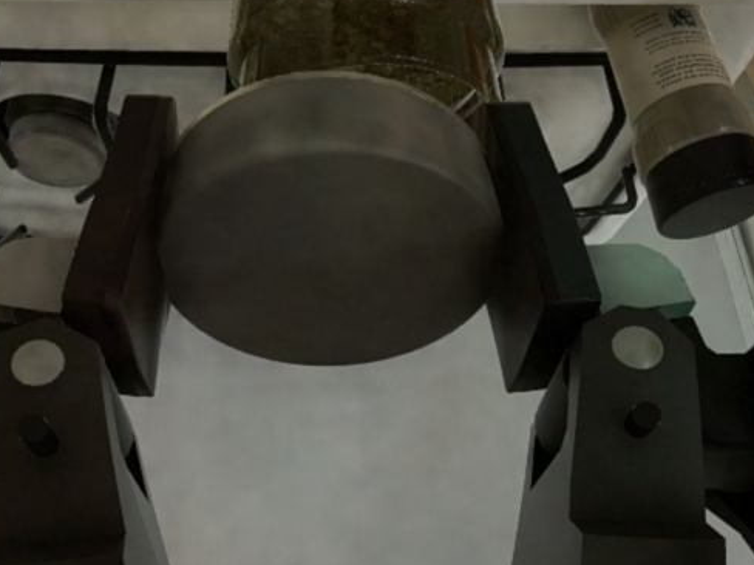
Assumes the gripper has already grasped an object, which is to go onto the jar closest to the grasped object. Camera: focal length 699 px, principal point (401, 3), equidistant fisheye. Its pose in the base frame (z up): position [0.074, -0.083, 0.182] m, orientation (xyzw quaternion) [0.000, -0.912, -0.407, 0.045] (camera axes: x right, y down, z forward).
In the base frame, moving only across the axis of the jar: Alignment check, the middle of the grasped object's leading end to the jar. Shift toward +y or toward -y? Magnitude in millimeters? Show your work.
Move to the right ≈ 6.6 mm, along [-1.00, 0.00, 0.00]
Move away from the viewer ≈ 0.1 mm, along [0.00, 1.00, 0.00]
y: 6.6 × 0.0 + 0.1 × 1.0 = 0.1 mm
Answer: +y, 0.1 mm

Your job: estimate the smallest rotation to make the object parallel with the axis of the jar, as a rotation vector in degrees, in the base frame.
[-18, 1, 0]

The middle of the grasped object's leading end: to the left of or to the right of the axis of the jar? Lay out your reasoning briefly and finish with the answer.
Leading end at (327, 202), jar at (371, 139)
Gap along the axis ≈ 10.1 mm
Pushed straight on, it lands at (326, 140)
Its miss has a component of 45.4 px to the left
Scale that way ≈ 6.88 px/mm
Offset = 45.4 / 6.88 = 6.6 mm
Answer: Left

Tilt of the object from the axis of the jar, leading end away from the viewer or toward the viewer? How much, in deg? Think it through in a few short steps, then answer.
If it were straight, the object would be seen about 64° from end-on
It's seen about 46° from end-on
Its rear end leans 64 - 46 = 18° toward the viewer, so its leading end points away from the viewer
Answer: Away, 18 degrees

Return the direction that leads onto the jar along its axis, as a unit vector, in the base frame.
[0.00, 0.00, -1.00]

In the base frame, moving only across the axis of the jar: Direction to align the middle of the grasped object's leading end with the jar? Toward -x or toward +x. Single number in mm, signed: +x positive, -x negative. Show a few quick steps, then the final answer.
Move to the right ≈ 6.6 mm, along [-1.00, 0.00, 0.00]
Move away from the viewer ≈ 0.1 mm, along [0.00, 1.00, 0.00]
x: 6.6 × -1.0 + 0.1 × 0.0 = -6.6 mm
Answer: -6.6

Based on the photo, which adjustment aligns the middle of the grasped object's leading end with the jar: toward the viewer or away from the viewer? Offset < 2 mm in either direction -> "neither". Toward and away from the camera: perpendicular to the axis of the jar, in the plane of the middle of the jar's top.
neither
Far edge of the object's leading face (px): (337, 298)
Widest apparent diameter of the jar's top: 268 px
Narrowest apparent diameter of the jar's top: 138 px
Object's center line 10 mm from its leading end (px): (329, 257)
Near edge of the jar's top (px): (372, 56)
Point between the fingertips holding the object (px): (326, 136)
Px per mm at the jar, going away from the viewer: 3.5
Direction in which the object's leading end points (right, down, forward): [-0.10, -0.49, 0.86]
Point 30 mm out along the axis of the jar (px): (386, 339)
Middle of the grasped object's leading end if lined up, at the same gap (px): (375, 200)
